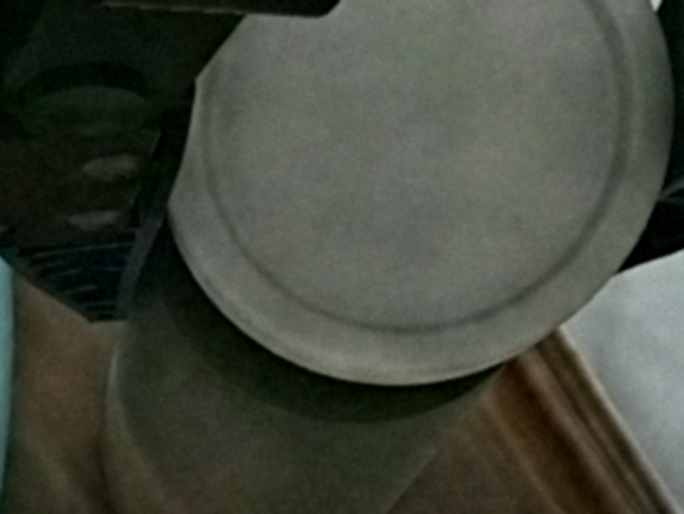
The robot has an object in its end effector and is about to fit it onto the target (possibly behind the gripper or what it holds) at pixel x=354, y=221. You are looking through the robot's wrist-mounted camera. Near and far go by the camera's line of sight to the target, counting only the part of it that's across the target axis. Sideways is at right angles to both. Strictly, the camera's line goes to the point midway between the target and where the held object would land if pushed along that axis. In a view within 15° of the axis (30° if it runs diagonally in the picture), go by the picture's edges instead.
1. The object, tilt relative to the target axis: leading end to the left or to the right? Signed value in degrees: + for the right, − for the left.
-2
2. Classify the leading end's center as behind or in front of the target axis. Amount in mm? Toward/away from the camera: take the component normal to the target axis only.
3 mm behind
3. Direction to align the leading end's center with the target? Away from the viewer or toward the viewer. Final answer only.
Toward
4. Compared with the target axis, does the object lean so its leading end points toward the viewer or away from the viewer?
Away
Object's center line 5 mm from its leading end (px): (415, 118)
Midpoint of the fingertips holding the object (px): (332, 252)
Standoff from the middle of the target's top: 13 mm
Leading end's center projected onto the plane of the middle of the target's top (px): (371, 198)
